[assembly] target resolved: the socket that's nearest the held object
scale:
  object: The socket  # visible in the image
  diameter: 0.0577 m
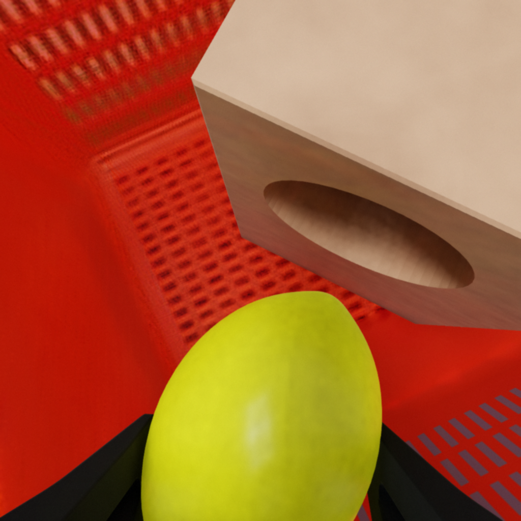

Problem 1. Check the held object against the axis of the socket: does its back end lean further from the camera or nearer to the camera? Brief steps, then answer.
If it were straight, the held object would be seen about 83° from end-on
It's seen about 89° from end-on
Its back end leans 89 - 83 = 6° further from the camera, so its leading end points nearer to the camera
Answer: Further
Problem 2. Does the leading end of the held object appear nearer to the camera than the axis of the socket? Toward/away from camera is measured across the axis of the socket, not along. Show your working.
Leading end at (330, 294), socket at (359, 239)
Gap along the axis ≈ 17.2 mm
Pushed straight in, it lands at (359, 235)
Its miss has a component of 3.9 px nearer to the camera
Scale that way ≈ 1.06 px/mm
Offset = 3.9 / 1.06 = 3.7 mm
Answer: Yes
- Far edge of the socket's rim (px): (348, 260)
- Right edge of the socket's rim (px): (465, 286)
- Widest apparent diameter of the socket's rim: 228 px
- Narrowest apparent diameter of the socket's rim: 64 px
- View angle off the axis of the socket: 74°
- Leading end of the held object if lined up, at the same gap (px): (331, 296)
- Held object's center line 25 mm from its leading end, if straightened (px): (287, 384)
